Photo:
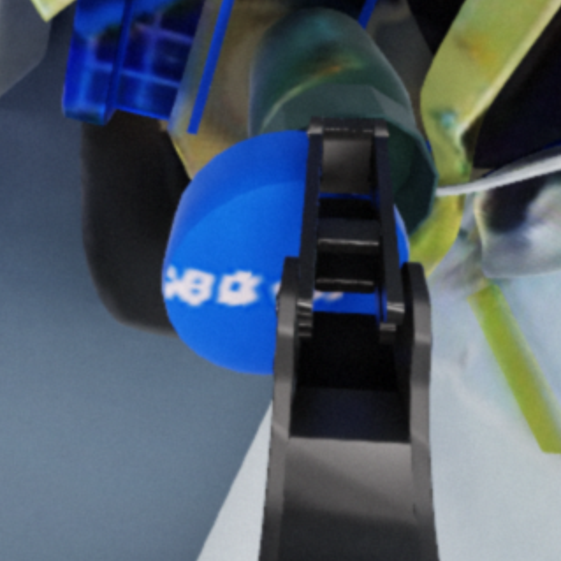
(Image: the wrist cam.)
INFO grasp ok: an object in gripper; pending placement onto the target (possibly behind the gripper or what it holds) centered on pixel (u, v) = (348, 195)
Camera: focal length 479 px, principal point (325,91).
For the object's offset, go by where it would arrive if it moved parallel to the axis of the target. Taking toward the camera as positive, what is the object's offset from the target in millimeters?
-1.2 mm
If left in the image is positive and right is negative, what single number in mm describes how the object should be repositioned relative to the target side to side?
-23.7 mm
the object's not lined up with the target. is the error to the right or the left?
to the left
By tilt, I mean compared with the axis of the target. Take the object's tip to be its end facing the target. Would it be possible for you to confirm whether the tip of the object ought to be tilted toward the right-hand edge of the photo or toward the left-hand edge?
It ought to be tilted toward the right-hand edge.
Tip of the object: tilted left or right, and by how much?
Left by 3°
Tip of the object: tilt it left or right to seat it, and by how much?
Right by 3°
